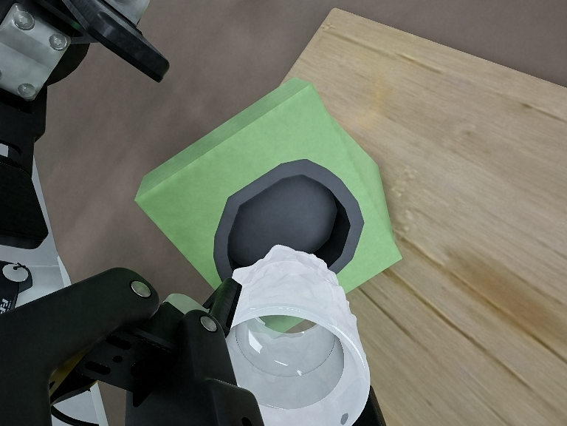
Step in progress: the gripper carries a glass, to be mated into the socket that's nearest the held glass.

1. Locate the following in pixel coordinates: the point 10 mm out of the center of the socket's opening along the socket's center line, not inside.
[292, 248]
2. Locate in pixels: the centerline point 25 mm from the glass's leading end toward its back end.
[279, 328]
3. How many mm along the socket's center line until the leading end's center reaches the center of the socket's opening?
7.8 mm
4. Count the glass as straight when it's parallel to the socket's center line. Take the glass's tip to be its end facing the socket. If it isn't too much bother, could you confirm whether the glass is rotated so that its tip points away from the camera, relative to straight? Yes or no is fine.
Yes
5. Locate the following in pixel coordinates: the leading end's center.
[282, 297]
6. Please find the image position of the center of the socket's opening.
[287, 238]
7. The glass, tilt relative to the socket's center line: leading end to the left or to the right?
Right
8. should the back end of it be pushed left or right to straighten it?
right
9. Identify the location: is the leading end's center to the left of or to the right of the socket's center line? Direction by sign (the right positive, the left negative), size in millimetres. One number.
-12.2
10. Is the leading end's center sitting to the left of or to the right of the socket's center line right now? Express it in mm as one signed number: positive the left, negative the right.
12.2
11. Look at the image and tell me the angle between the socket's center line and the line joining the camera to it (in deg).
30.7
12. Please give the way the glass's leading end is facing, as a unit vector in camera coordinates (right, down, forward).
[0.06, -0.29, 0.95]
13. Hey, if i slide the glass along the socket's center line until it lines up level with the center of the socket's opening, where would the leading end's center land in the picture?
[279, 287]
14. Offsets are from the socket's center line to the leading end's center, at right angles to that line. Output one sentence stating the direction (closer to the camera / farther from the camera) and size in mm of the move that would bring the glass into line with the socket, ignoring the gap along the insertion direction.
Move it 24.8 mm closer to the camera.
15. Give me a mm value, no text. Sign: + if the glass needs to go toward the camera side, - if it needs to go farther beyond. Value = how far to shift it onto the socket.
24.8
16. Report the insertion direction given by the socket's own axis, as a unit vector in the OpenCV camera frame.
[-0.21, -0.40, 0.89]
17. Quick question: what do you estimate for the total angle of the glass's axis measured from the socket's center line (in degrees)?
17.1
